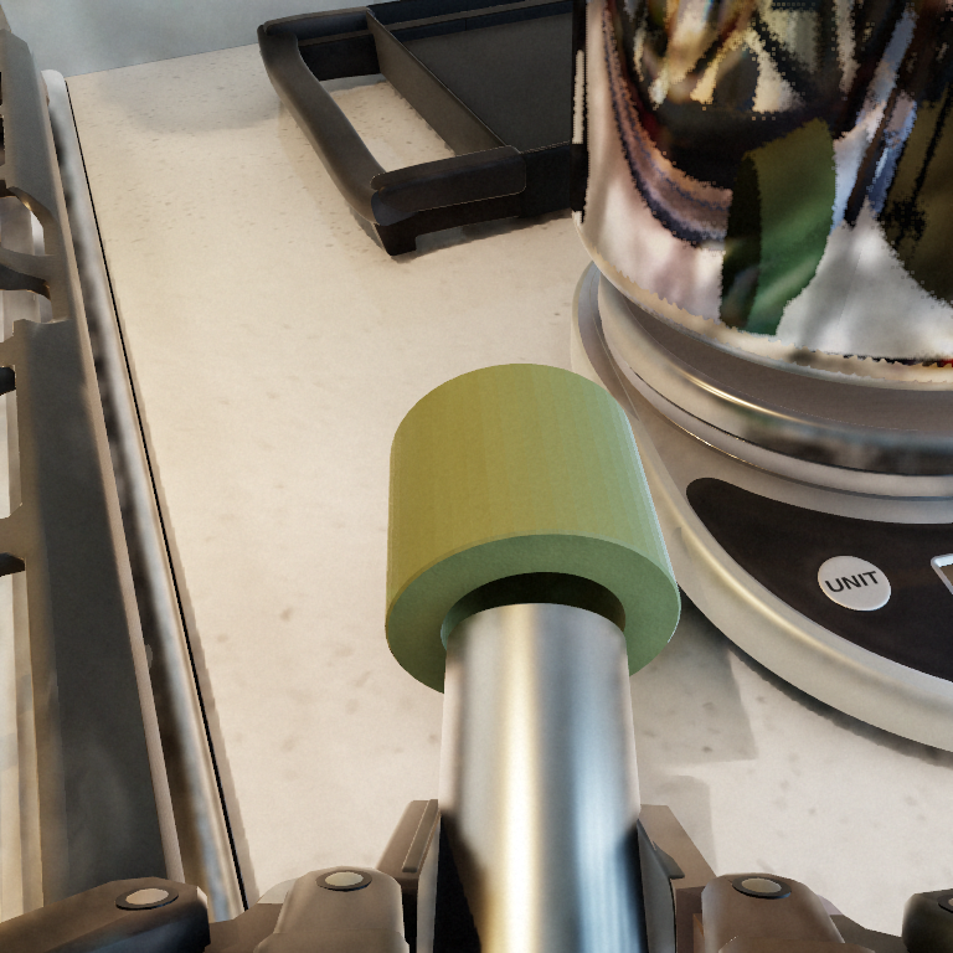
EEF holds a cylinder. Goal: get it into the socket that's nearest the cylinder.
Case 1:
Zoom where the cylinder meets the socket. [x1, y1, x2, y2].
[200, 393, 760, 953]
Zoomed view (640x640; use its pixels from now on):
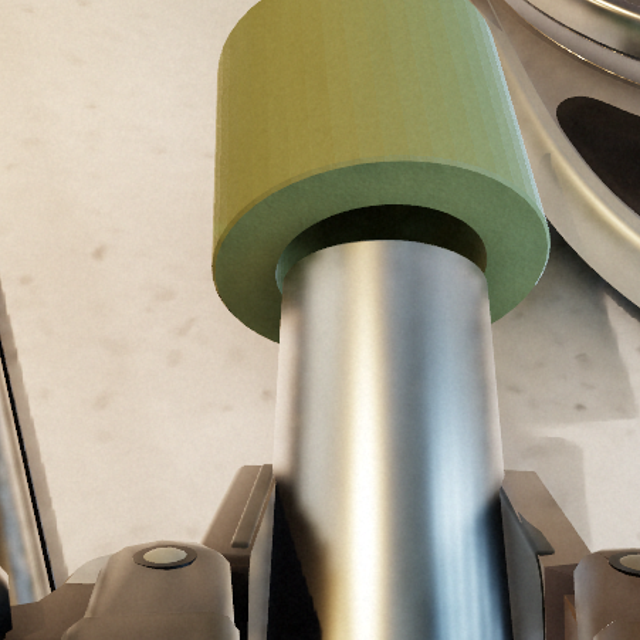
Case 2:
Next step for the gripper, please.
Tilt the cylinder's rear end 5.8° to the right and 7.6° toward the viewer, pivoting on its leading end. Then push it straight in.
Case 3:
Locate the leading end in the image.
(384, 288)
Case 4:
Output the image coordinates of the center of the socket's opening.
(381, 271)
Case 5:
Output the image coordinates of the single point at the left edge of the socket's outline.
(276, 283)
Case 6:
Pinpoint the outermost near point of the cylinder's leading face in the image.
(376, 239)
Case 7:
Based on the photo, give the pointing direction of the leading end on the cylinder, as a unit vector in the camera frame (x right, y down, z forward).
[0.03, -0.79, 0.61]
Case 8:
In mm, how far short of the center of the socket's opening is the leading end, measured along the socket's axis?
3 mm
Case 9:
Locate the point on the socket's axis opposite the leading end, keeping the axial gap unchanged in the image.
(383, 287)
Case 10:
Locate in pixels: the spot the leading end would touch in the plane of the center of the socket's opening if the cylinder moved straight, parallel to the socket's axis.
(382, 272)
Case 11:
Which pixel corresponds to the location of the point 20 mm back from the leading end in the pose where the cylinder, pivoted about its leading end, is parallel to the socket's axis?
(400, 411)
